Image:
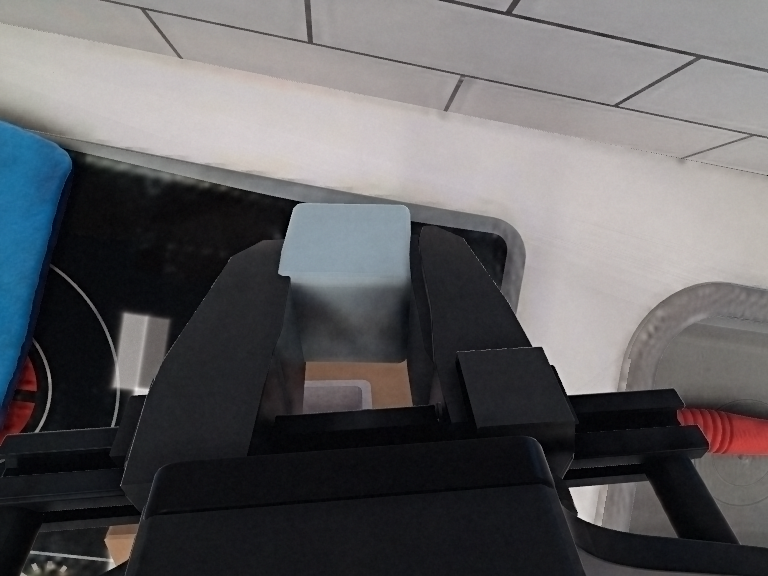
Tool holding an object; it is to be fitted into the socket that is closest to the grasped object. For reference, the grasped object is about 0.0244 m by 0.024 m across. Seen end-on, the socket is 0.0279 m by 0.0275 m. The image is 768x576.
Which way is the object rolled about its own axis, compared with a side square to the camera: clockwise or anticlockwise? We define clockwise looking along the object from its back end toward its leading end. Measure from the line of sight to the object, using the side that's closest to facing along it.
Clockwise

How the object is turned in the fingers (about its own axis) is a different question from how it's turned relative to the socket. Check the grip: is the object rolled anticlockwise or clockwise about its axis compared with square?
Clockwise

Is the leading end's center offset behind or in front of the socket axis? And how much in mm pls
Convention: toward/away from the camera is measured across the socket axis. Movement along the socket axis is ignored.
0 mm

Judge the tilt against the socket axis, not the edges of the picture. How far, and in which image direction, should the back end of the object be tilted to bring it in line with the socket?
3.6° to the right

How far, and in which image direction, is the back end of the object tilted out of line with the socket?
3.6° to the left

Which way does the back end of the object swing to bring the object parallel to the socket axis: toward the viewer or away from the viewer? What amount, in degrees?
Away, 12.0°

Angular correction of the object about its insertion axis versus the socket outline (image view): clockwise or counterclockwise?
counterclockwise

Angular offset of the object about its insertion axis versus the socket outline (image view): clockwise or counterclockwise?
clockwise
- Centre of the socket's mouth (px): [309, 424]
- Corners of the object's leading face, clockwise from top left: [306, 285], [405, 286], [406, 367], [290, 364]
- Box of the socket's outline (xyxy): [244, 385, 366, 472]
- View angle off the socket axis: 42.9°
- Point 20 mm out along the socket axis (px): [305, 364]
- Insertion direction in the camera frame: [-0.04, 0.85, 0.52]
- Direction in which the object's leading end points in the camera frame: [0.00, 0.72, 0.69]

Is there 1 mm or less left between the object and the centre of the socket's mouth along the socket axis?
No
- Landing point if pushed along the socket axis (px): [351, 421]
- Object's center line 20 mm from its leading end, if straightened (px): [353, 242]
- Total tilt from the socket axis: 12.5°
